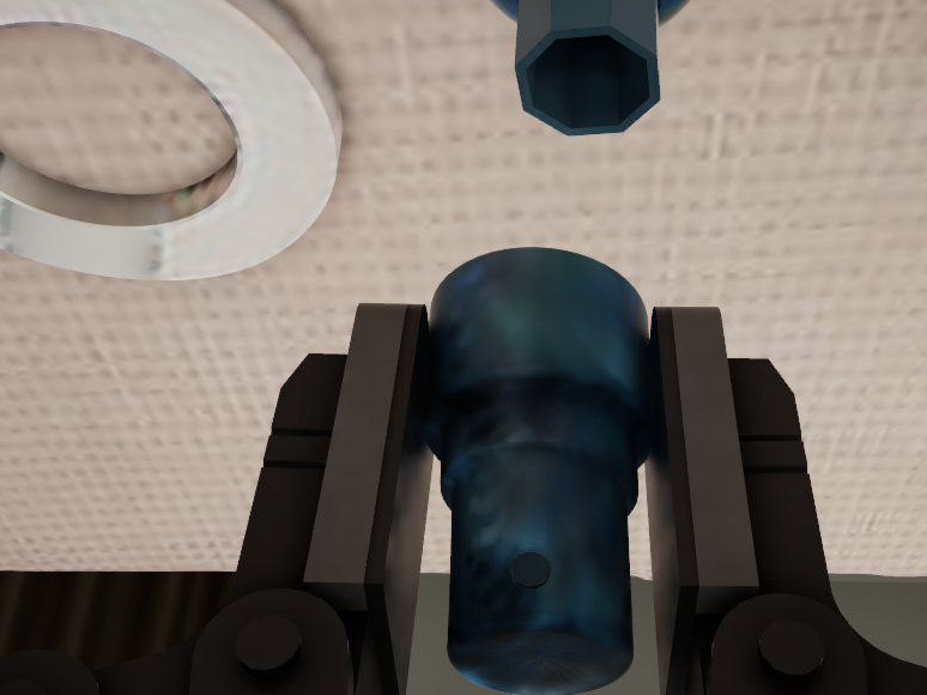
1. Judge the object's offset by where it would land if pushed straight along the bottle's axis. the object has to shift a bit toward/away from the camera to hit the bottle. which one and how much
toward, 3.0 mm

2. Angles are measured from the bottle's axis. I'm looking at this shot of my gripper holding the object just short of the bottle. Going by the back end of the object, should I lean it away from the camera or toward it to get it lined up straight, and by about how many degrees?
Away from the camera, 3.4°

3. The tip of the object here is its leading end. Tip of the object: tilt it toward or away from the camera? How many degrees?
Toward, 3.4°

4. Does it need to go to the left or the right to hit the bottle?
right
